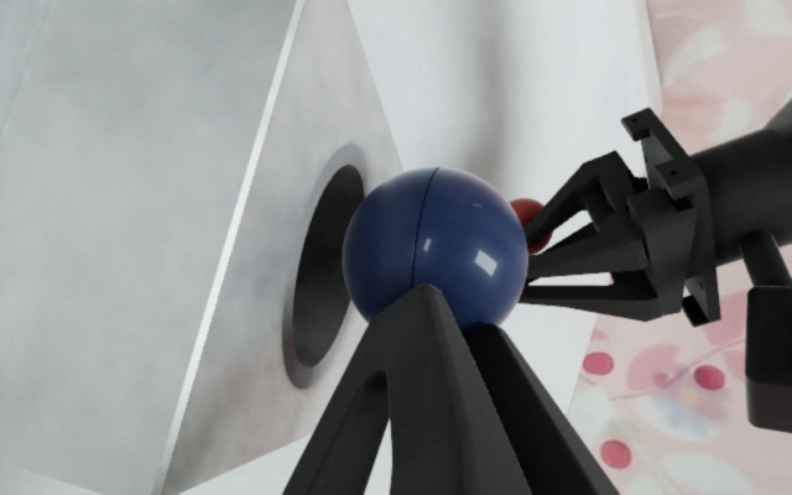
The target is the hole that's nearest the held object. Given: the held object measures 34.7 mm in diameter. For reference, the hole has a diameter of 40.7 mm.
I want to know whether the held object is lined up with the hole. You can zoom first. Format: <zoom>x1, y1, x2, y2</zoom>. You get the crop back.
<zoom>170, 0, 650, 480</zoom>
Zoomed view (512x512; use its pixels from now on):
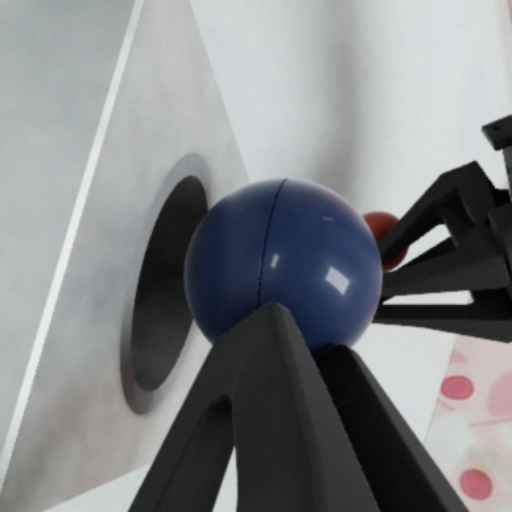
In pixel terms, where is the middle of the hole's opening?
[175, 283]
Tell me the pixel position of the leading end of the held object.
[190, 265]
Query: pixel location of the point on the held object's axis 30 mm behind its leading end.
[353, 284]
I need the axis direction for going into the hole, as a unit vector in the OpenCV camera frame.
[-0.97, -0.19, 0.17]
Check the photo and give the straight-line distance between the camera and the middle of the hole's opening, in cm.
10.6 cm
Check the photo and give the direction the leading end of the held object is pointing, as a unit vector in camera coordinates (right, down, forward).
[-0.96, -0.10, 0.26]
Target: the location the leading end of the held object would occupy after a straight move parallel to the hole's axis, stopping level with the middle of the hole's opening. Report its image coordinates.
[179, 263]
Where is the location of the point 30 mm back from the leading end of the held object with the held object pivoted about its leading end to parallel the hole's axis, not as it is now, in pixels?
[351, 298]
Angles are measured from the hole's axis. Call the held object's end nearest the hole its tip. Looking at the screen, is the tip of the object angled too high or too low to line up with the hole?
Too low
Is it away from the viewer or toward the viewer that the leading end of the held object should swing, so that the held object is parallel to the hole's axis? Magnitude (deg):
toward, 5°
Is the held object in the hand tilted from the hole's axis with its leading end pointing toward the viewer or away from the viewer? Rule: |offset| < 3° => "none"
away
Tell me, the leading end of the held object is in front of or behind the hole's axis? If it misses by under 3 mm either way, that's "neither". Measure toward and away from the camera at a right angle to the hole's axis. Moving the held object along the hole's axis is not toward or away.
neither
